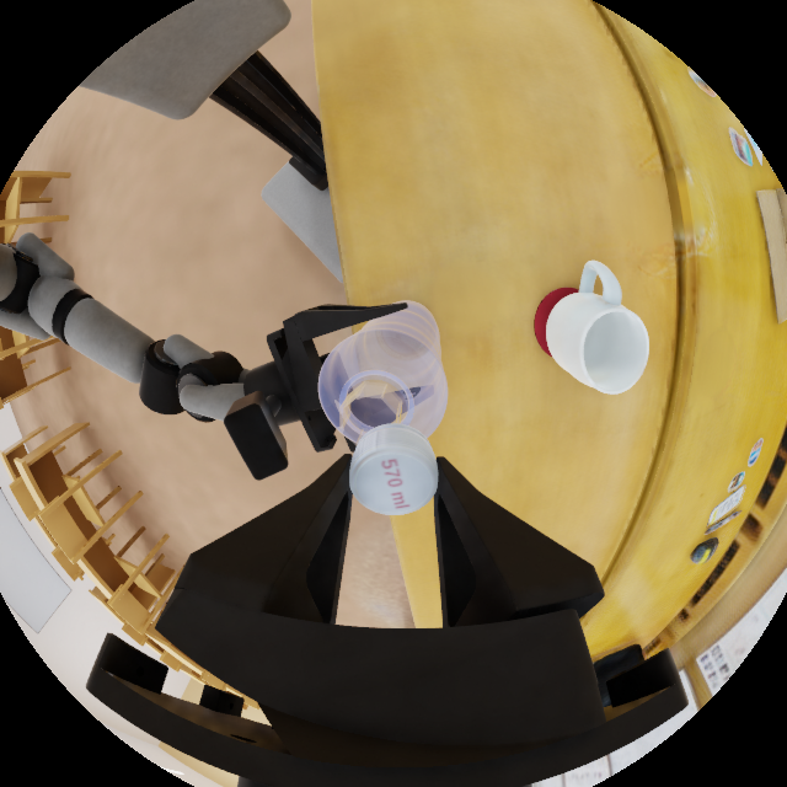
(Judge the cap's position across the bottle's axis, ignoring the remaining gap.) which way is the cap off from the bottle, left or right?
right

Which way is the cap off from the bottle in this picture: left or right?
right

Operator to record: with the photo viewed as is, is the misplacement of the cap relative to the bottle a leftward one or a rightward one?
Rightward

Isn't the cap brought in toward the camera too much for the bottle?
No

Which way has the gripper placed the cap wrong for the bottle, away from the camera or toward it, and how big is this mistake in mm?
Away from the camera, 6.7 mm.

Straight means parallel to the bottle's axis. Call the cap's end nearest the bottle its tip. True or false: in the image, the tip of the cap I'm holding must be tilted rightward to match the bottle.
True
